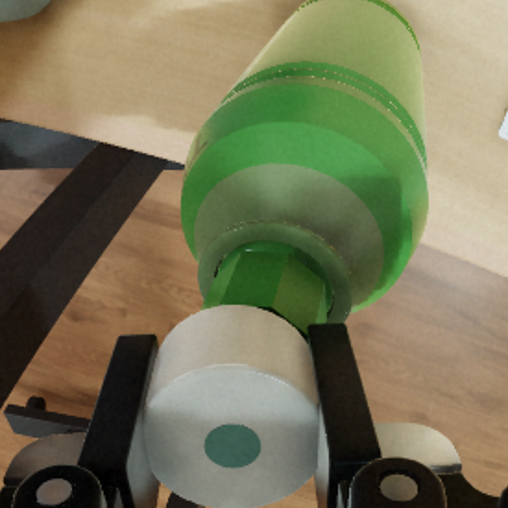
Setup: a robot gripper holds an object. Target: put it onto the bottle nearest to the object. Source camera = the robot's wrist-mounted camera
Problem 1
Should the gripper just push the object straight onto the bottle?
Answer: Not yet. Tilt the object's rear end 10° left and 17° away from the camera, pivoting on its leading end. Move the object 1.9 mm right and 2.1 mm toward the camera. Then guide it straight on.
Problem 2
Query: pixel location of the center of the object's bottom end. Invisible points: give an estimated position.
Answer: [234, 375]
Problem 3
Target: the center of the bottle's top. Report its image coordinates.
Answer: [253, 352]
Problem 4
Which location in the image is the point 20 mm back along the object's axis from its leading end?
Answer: [232, 444]
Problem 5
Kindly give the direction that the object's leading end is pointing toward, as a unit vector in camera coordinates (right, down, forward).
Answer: [0.02, -0.54, 0.84]
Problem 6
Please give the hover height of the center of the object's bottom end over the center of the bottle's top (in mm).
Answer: 5.0 mm
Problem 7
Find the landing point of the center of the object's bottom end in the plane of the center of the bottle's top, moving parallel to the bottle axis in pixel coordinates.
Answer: [241, 356]
